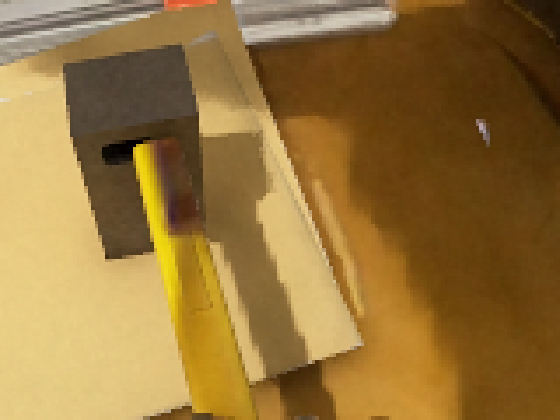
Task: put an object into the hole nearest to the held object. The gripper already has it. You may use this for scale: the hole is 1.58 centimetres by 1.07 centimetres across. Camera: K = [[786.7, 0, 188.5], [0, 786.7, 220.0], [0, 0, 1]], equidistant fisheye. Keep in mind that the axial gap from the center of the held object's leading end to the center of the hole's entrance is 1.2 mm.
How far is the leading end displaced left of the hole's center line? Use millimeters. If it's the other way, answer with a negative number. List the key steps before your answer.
Leading end at x=155, y=146, hole at x=128, y=151
Gap along the axis ≈ 1.2 mm
Pushed straight in, it lands at x=155, y=143
Its miss has a component of 28.2 px right
Scale that way ≈ 3.43 px/mm
Offset = 28.2 / 3.43 = 8.2 mm
=> -8.2
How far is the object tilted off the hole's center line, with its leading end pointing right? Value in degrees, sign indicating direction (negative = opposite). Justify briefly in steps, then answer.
Leading end at x=155, y=146
50 mm back along its center line: x=192, y=287
If it were straight, that would be at x=185, y=299
The difference has a component of 8.6 px right
At about 3.93 px/mm, that's 8.6 / 3.93 = 2.2 mm
Its rear end leans asin(2.2 / 50) = 3° that way, so its leading end points left
=> -3
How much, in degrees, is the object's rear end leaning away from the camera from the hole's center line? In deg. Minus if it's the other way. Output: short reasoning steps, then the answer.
Leading end at x=155, y=146
50 mm back along its center line: x=192, y=287
If it were straight, that would be at x=185, y=299
The difference has a component of 9.7 px closer to the camera
At about 1.72 px/mm, that's 9.7 / 1.72 = 5.6 mm
Its rear end leans asin(5.6 / 50) = 6° that way, so its leading end points farther from the camera
=> -6
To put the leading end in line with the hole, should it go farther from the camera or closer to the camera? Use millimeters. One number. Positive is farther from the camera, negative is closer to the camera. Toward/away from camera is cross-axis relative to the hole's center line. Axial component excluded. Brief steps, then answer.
Leading end at x=155, y=146, hole at x=128, y=151
Gap along the axis ≈ 1.2 mm
Pushed straight in, it lands at x=155, y=143
Its miss has a component of 3.4 px closer to the camera
Scale that way ≈ 2.06 px/mm
Offset = 3.4 / 2.06 = 1.7 mm
=> +1.7
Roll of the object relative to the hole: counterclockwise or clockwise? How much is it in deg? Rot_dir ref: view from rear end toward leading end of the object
Hard to tell from this view: probably between 15° clockwise and 14° counterclockwise. I'd look again from closer, or from another side.
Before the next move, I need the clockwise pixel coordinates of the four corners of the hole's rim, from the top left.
x=99, y=145, x=153, y=135, x=156, y=157, x=104, y=166
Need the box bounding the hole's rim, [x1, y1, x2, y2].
[99, 135, 156, 166]
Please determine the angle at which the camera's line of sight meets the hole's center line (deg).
53°
